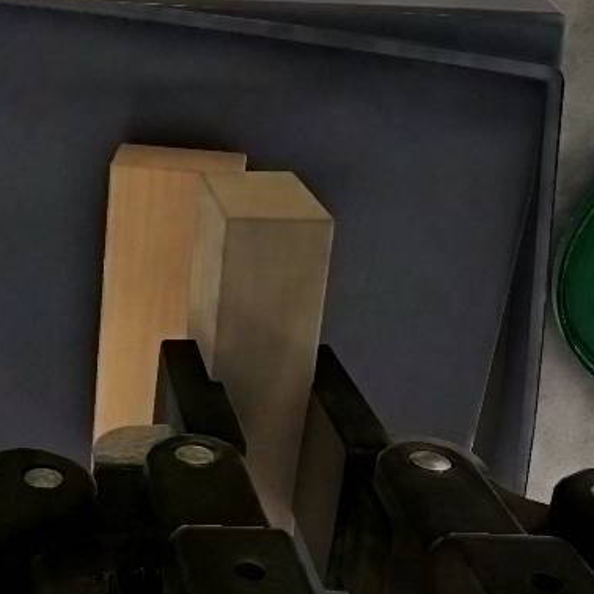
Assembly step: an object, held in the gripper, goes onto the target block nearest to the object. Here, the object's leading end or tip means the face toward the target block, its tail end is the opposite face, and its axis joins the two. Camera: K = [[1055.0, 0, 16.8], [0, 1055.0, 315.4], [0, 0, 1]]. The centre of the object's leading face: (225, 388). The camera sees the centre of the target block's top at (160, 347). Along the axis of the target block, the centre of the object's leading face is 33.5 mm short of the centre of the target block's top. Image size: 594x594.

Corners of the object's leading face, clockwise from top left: (199, 169), (294, 170), (247, 574), (166, 572)

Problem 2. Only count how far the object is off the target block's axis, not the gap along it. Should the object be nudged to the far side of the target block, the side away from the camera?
Yes
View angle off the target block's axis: 27°

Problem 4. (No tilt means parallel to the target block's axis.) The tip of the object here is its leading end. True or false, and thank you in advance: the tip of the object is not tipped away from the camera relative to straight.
False

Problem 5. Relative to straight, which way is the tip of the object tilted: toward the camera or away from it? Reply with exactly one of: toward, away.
away
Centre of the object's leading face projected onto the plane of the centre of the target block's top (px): (232, 307)

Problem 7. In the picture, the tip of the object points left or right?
left
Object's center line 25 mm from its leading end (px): (253, 464)

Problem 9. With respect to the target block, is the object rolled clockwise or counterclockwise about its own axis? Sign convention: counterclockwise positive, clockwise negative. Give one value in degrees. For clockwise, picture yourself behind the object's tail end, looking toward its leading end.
1
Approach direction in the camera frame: [0.22, -0.41, 0.88]
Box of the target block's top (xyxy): [87, 161, 247, 509]
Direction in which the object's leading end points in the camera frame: [0.02, -0.38, 0.92]
